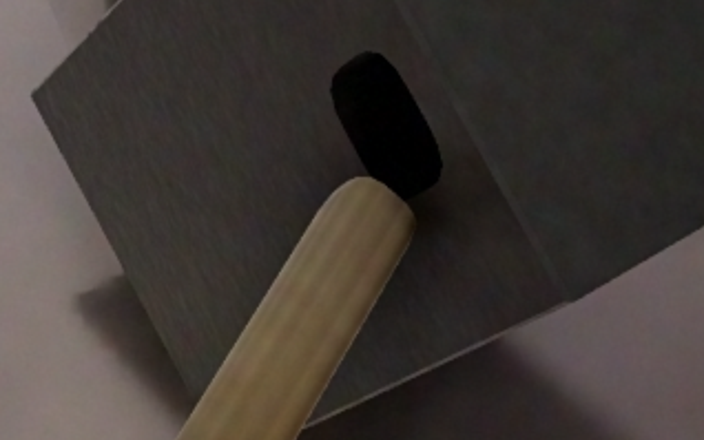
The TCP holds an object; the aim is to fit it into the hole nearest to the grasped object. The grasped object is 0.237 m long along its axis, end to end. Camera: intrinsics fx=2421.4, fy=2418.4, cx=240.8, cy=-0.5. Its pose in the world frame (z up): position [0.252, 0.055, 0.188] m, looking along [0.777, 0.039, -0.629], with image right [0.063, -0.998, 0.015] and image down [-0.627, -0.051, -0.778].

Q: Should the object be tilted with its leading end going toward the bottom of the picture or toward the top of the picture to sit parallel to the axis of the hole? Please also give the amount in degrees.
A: 24 degrees down
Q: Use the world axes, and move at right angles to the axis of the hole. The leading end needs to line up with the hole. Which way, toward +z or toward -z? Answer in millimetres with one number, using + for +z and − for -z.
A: 5.2
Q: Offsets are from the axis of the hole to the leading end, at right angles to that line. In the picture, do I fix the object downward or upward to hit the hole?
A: Fix it upward in the picture.
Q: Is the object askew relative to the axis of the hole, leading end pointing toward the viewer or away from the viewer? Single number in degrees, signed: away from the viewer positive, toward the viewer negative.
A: 14
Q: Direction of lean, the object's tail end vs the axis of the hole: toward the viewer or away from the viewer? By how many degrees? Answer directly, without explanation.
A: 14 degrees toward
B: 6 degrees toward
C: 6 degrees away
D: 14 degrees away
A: A
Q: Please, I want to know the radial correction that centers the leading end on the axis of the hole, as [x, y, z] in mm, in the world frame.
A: [1.8, 1.5, 5.2]
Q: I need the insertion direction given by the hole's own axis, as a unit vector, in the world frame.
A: [0.65, -0.76, 0.00]
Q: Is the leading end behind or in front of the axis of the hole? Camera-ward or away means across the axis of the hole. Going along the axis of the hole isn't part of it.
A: behind
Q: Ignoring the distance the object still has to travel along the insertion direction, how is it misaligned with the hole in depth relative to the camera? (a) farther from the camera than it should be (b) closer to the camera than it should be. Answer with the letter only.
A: a
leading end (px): x=378, y=203
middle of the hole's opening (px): x=384, y=127
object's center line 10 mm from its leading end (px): x=325, y=290
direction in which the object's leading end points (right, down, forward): [0.44, -0.62, 0.65]
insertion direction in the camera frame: [0.80, -0.37, 0.48]
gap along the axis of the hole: 2.2 mm
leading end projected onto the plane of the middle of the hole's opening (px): x=400, y=191
